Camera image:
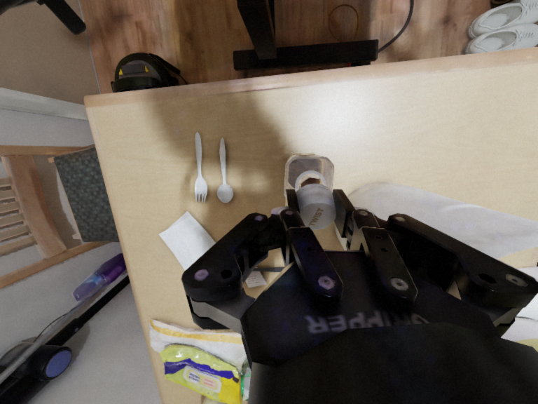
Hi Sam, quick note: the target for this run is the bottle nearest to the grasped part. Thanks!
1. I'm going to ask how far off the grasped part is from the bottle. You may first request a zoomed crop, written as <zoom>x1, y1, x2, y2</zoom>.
<zoom>260, 160, 360, 260</zoom>
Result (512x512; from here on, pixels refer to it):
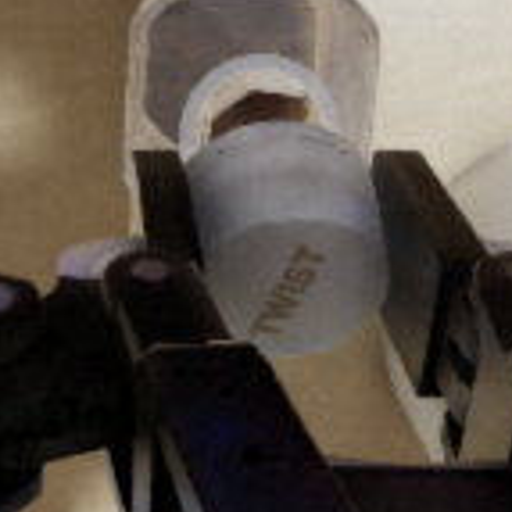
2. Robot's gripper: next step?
Swing the grasped part's back end 4° left and 26° toward the top of the picture, pivoting on its leading end. Shift the grasped part 0.0018 m right and 0.0024 m toward the top of the picture. Then guide it straight on.
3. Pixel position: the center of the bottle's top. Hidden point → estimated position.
(266,151)
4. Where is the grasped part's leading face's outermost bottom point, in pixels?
(258,272)
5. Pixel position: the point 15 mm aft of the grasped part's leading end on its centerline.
(282,263)
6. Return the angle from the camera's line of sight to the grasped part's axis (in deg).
41°
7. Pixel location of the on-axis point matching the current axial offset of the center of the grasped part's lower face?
(281,186)
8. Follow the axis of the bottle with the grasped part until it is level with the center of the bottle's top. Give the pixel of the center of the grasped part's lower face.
(256,163)
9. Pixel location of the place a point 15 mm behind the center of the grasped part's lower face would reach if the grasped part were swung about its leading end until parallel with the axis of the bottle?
(278,224)
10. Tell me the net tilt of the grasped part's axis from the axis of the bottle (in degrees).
26°
